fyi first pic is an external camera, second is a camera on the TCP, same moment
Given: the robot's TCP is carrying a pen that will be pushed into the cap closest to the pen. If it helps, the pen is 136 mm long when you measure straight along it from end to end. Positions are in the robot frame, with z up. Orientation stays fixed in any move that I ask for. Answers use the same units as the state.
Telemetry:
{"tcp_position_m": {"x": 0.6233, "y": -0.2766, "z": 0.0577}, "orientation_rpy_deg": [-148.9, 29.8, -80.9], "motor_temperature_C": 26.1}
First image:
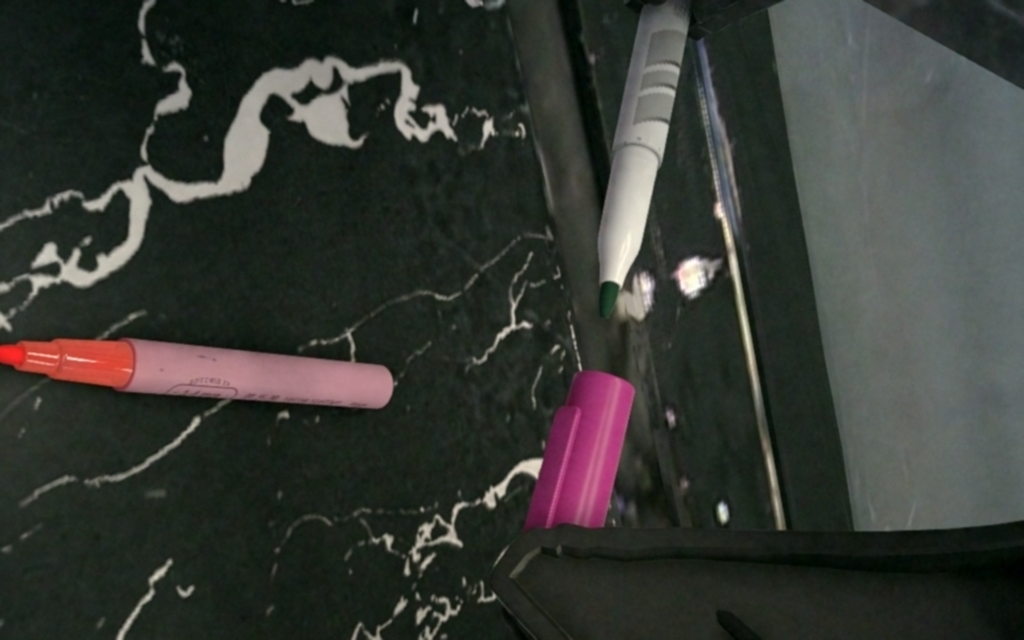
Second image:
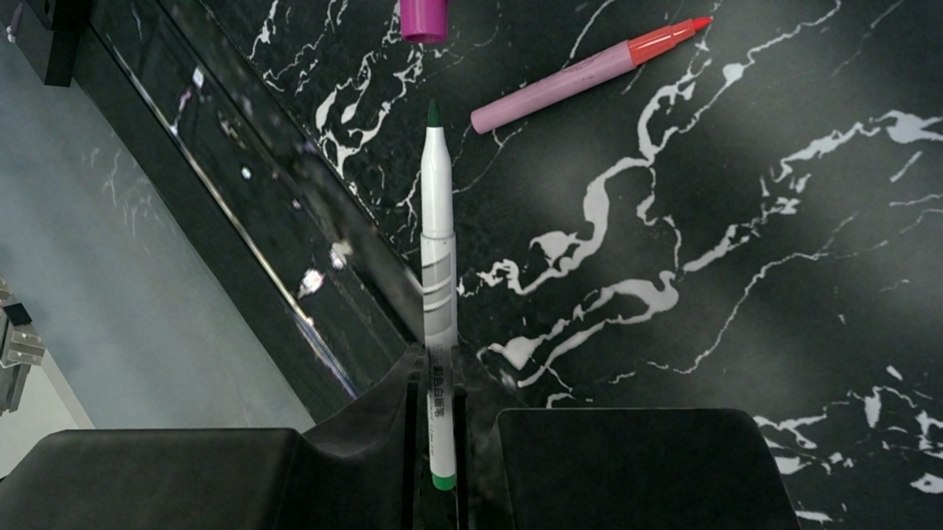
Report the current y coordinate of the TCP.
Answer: -0.2766
